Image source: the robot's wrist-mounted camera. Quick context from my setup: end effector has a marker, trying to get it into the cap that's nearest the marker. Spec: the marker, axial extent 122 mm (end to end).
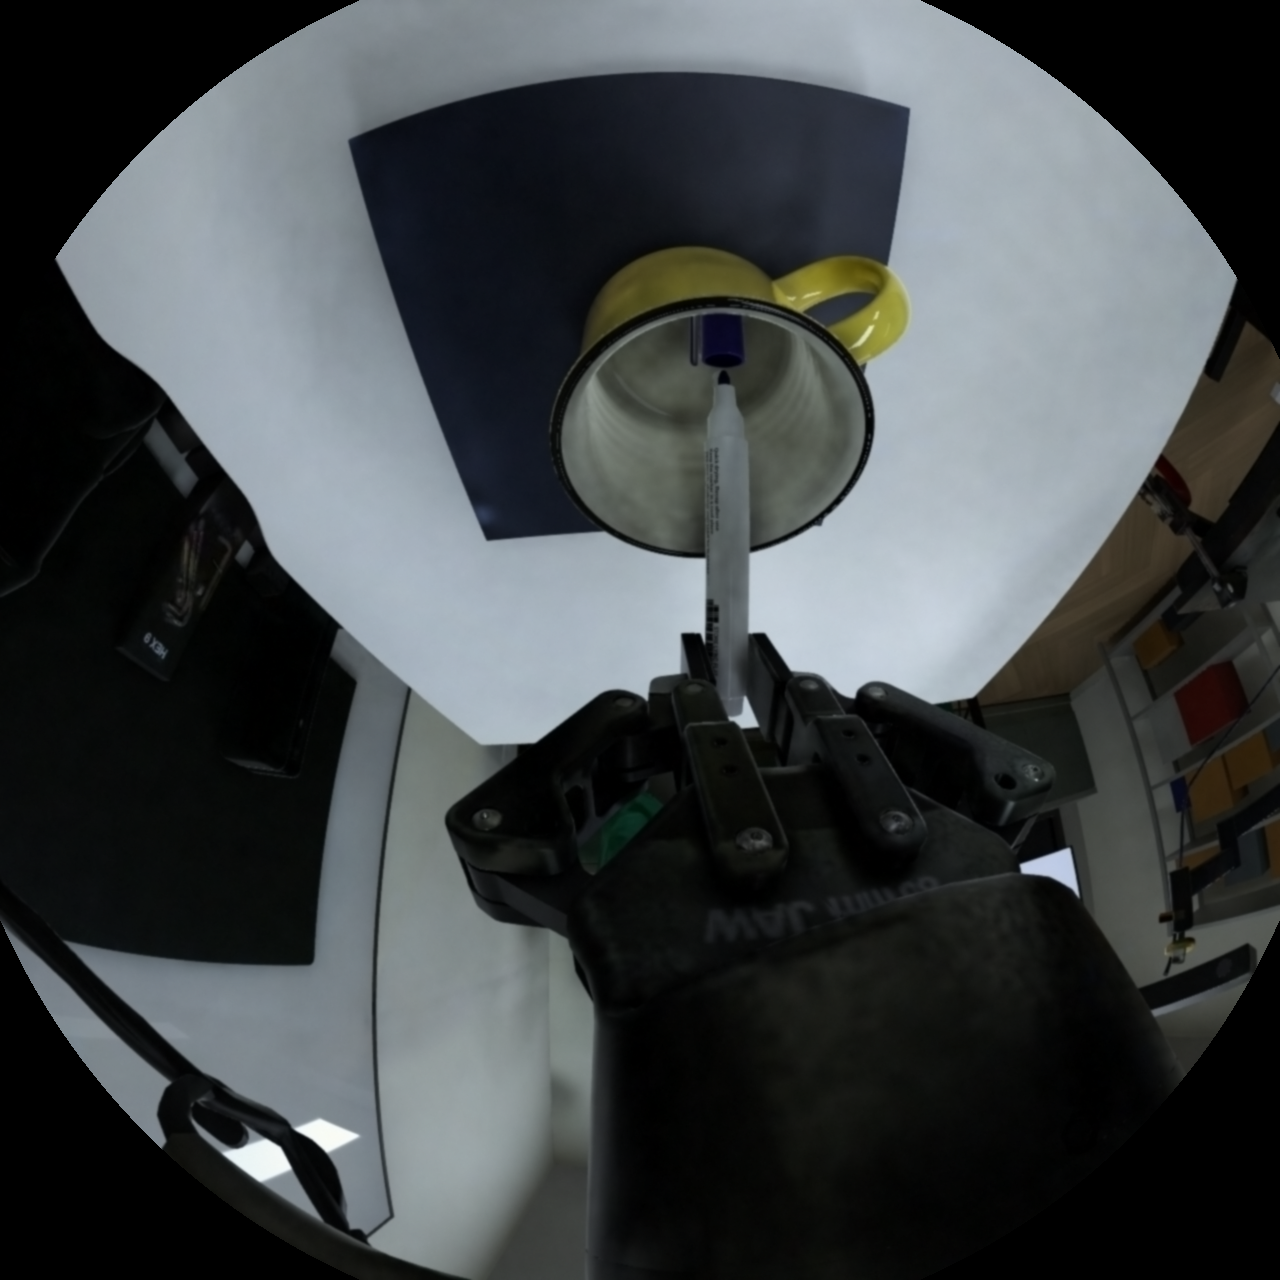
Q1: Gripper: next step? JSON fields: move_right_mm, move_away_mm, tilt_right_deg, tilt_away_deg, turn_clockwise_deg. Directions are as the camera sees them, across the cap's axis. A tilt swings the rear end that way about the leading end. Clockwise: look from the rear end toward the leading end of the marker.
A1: {"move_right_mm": 0.1, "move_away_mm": -1.9, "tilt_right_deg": -1, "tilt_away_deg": 5, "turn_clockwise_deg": 0}
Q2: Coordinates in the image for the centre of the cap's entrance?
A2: (723, 360)
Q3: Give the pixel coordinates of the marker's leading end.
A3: (723, 370)
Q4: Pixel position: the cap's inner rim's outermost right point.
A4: (742, 360)
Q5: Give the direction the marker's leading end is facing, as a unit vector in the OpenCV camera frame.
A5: [0.01, -1.00, -0.10]
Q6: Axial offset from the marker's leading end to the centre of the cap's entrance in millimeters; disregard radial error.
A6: 3.0 mm
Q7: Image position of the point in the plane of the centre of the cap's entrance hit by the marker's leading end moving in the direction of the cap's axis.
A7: (723, 362)
